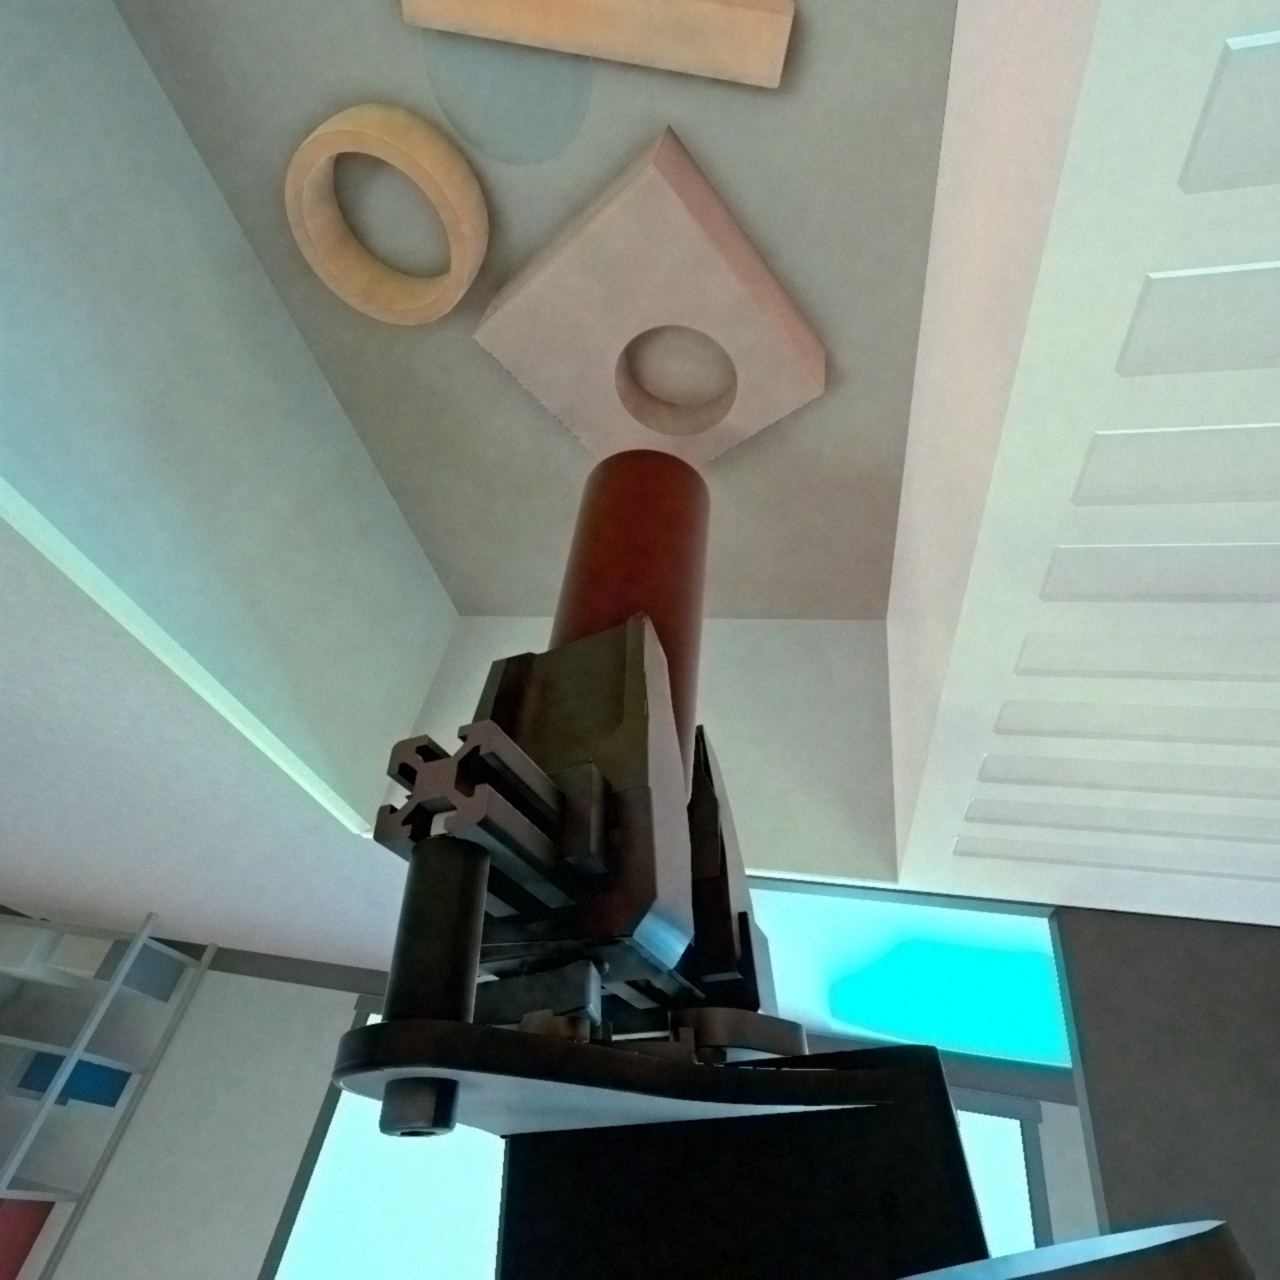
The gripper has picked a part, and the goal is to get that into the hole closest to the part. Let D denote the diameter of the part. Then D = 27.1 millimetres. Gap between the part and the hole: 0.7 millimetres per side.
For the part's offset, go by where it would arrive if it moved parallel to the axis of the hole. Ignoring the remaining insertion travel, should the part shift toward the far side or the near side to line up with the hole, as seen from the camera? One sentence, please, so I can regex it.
It should shift toward the near side.
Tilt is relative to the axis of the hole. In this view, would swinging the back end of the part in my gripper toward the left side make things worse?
No
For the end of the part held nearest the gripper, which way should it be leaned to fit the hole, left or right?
left
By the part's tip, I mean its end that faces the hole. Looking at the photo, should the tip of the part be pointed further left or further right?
It should be pointed further right.
